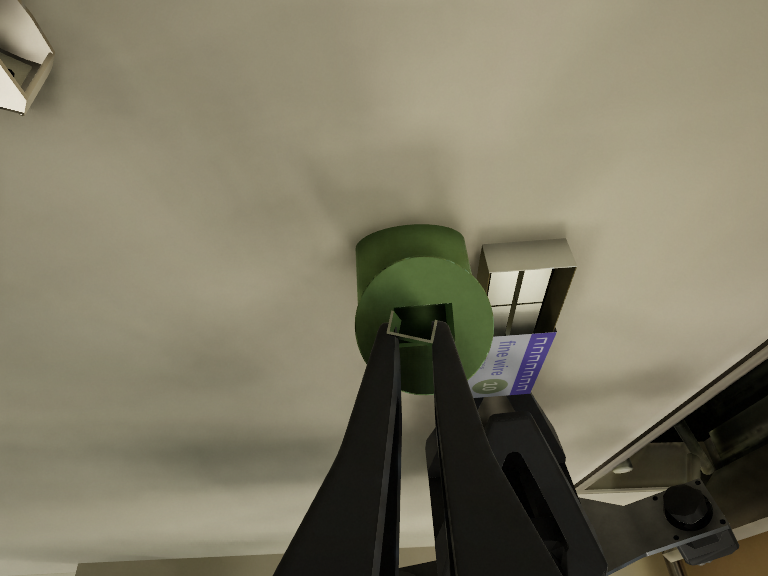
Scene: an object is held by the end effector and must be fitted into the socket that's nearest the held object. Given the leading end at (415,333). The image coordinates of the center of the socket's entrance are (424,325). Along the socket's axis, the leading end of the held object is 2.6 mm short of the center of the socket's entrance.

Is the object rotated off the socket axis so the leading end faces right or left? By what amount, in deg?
5 deg right

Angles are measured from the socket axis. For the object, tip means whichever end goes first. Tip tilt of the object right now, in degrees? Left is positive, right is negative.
-5°

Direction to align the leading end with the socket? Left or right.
Right

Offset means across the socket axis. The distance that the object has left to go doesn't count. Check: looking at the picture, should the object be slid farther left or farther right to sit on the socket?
Farther right

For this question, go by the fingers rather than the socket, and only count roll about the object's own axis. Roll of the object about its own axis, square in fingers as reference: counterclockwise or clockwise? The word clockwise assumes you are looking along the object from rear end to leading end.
Clockwise

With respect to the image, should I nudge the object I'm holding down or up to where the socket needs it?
up

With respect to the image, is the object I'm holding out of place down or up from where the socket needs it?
down

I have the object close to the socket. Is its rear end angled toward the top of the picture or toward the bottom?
Top

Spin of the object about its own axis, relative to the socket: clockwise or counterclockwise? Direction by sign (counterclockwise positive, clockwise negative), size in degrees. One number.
-17

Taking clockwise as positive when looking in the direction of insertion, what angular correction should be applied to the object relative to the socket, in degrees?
-17°

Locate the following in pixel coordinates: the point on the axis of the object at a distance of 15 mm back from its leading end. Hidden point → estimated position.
(413,329)

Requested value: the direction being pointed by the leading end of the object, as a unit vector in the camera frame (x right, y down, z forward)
[0.09, 0.14, 0.99]

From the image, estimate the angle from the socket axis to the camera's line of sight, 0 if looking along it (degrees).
5

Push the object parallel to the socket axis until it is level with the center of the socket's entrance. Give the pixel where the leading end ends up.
(415,332)

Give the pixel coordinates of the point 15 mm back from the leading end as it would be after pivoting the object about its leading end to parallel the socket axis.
(419,336)

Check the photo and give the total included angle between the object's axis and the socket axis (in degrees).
7
